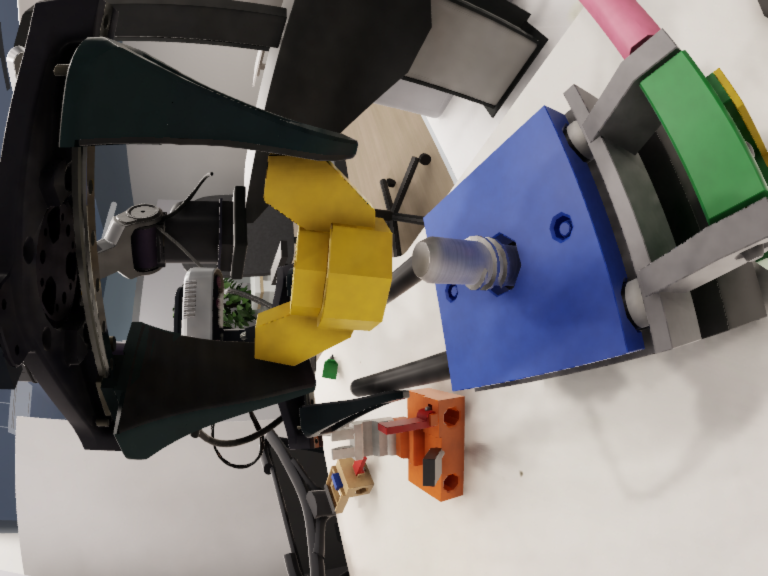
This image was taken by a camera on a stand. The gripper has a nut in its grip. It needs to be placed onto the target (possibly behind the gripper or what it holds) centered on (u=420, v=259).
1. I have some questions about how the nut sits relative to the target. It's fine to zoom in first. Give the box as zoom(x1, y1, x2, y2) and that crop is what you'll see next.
zoom(240, 130, 480, 370)
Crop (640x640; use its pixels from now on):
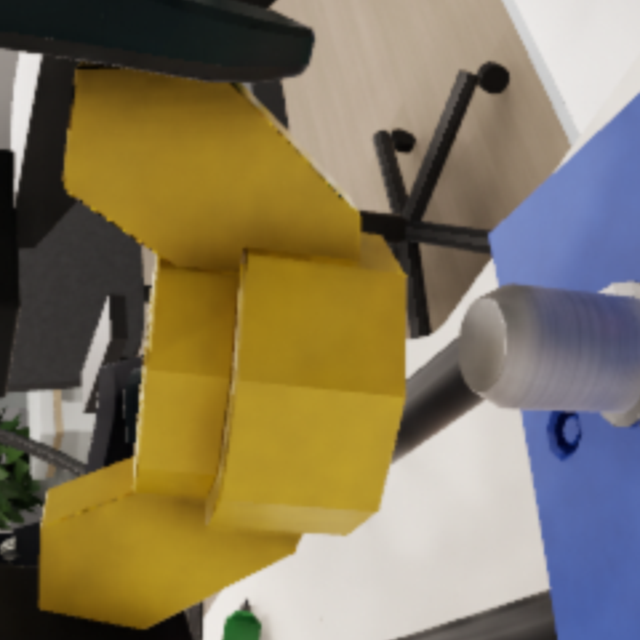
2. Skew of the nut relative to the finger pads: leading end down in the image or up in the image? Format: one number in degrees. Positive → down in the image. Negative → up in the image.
-1
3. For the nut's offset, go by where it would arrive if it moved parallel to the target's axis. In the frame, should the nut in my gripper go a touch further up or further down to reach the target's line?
up
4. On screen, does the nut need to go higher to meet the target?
Yes
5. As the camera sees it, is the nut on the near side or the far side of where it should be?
the far side
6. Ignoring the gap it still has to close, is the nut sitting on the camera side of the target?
No
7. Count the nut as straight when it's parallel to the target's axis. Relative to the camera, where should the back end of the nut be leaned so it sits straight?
Toward the camera
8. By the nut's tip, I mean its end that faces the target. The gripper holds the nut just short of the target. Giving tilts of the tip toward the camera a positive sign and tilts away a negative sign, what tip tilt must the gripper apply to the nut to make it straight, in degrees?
-11°
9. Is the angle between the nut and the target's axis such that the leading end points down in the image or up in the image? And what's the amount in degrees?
Down, 3 degrees
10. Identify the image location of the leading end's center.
(368, 386)
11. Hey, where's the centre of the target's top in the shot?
(480, 344)
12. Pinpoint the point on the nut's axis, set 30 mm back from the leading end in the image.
(118, 361)
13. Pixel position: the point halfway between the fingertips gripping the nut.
(230, 370)
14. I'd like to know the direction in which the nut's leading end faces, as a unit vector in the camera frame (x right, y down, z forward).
[0.96, 0.09, 0.25]
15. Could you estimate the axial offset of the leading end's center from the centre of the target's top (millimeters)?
14.0 mm
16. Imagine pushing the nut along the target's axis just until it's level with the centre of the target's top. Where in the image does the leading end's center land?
(469, 390)
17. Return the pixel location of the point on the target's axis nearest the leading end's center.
(378, 337)
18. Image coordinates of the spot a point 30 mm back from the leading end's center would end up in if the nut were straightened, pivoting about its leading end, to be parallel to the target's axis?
(122, 378)
